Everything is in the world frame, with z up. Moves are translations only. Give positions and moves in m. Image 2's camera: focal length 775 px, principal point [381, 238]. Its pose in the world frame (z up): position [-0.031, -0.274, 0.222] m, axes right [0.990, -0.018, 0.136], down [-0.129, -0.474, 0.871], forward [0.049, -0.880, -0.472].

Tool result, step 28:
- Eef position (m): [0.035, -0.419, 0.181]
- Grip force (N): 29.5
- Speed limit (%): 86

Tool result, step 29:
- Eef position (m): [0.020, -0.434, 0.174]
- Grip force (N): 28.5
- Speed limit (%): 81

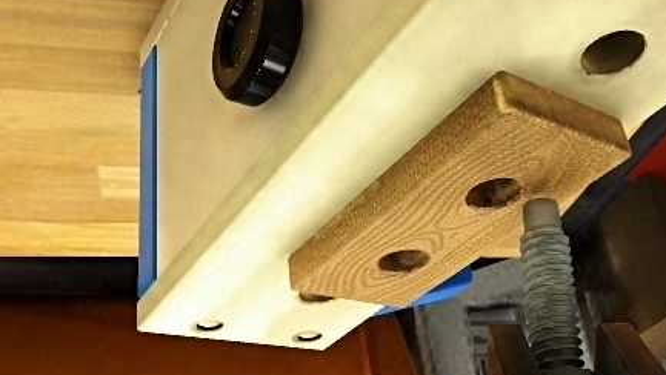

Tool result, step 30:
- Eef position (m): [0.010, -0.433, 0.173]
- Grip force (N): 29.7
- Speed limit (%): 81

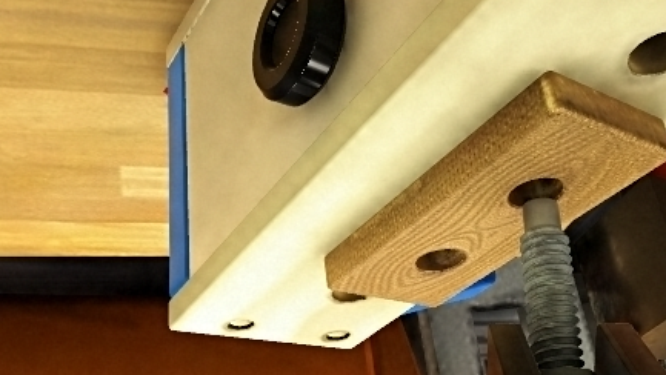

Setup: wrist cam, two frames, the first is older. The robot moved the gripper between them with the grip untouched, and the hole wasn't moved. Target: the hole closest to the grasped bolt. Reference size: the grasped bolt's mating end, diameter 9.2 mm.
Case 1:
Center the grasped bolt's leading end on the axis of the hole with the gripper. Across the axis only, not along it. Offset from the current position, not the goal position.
[0.000, -0.001, 0.000]
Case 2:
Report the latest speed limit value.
81%
